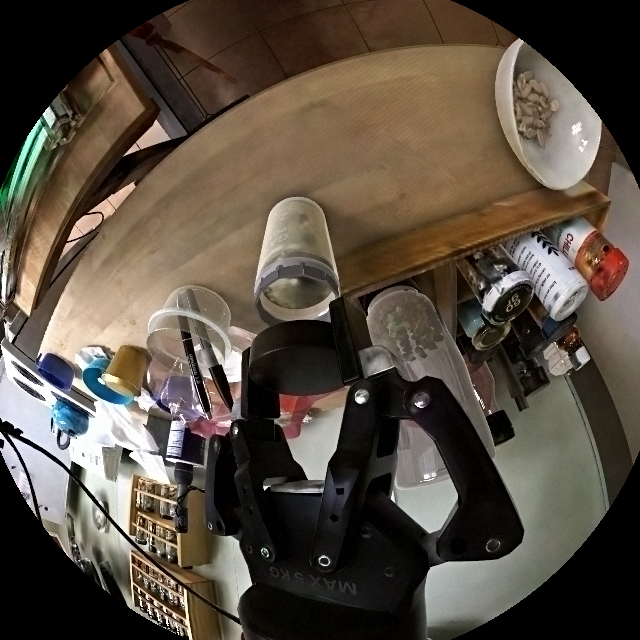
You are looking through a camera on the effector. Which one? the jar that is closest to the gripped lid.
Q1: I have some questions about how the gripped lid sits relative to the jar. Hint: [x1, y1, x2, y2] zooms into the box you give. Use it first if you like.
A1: [220, 240, 400, 420]
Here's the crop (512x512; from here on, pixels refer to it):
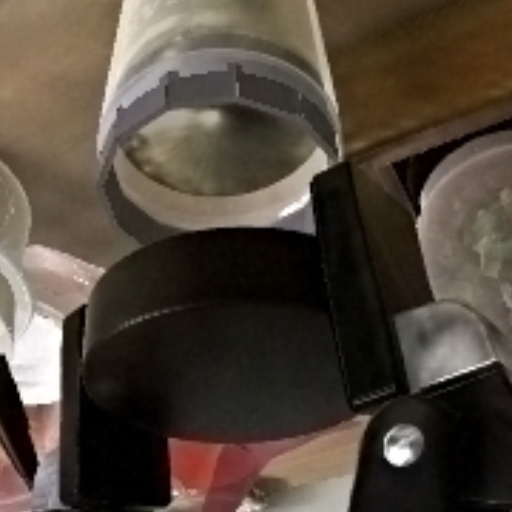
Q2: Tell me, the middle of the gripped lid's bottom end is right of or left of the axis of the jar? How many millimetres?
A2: 2 mm right
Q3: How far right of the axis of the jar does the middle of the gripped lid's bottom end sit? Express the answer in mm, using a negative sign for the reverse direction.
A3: 2
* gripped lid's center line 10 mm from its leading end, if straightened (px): (241, 369)
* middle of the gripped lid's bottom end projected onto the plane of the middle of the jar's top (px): (234, 221)
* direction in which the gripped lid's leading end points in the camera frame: [-0.06, -0.78, 0.63]
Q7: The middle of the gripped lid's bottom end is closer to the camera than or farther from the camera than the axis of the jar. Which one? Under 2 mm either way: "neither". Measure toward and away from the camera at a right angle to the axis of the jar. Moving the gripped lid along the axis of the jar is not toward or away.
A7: farther
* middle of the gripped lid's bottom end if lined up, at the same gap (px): (223, 295)
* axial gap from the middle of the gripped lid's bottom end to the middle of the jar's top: 23 mm
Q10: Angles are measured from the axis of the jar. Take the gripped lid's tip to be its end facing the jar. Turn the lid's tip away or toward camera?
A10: away
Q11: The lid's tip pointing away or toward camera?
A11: toward
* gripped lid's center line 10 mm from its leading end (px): (240, 370)
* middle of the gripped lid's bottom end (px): (238, 319)
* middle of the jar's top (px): (220, 195)
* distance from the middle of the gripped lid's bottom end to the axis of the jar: 8 mm
